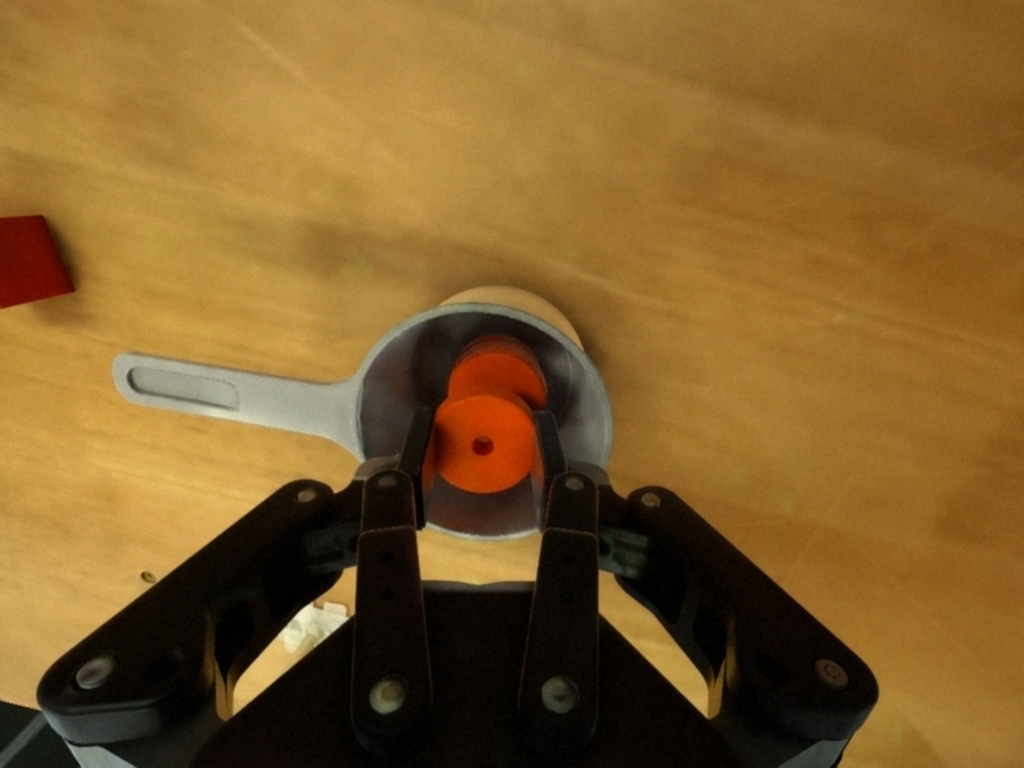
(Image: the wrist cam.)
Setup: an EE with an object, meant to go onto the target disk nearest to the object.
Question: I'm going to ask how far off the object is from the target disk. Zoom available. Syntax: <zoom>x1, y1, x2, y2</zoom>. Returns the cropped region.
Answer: <zoom>340, 270, 570, 500</zoom>
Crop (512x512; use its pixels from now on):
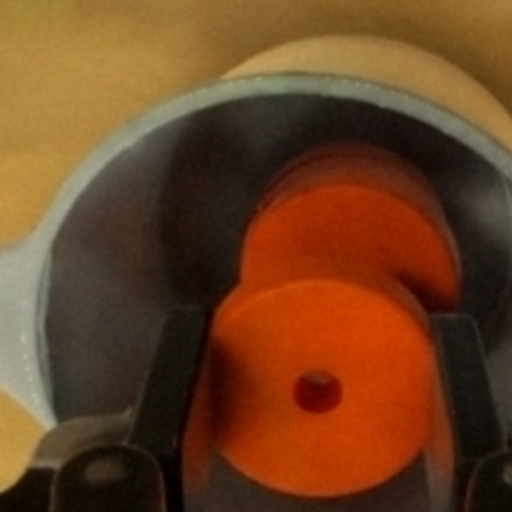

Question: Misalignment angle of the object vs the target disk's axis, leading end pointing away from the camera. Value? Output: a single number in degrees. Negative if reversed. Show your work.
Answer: If it were straight, the object would be seen about 29° from end-on
It's seen about 28° from end-on
Its back end leans 29 - 28 = 1° closer to the camera, so its leading end points farther from the camera
Answer: 1

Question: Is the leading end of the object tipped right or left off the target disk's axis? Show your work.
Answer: Leading end at (321, 362)
10 mm back along its center line: (320, 393)
If it were straight, that would be at (312, 394)
The difference has a component of 7.5 px right
At about 6.74 px/mm, that's 7.5 / 6.74 = 1.1 mm
Its back end leans asin(1.1 / 10) = 6° that way, so its leading end points left
Answer: Left

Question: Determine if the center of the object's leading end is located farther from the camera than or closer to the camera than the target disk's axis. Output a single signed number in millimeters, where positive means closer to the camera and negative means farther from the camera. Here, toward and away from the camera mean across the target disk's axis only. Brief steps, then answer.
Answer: Leading end at (321, 362), target disk at (348, 289)
Gap along the axis ≈ 15.0 mm
Pushed straight on, it lands at (333, 321)
Its miss has a component of 34.1 px farther from the camera
Scale that way ≈ 5.35 px/mm
Offset = 34.1 / 5.35 = 6.4 mm
Answer: -6.4

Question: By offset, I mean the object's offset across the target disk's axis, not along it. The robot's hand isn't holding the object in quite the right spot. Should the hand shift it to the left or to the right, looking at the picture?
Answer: It should shift it to the right.

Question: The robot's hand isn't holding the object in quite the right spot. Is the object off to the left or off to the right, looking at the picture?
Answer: It's off to the left.

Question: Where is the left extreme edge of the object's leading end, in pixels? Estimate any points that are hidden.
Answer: (205, 336)

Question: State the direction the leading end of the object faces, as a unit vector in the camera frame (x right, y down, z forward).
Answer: [-0.03, -0.37, 0.93]

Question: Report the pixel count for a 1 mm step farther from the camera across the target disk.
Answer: 5.4

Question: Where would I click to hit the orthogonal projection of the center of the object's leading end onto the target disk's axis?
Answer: (337, 329)
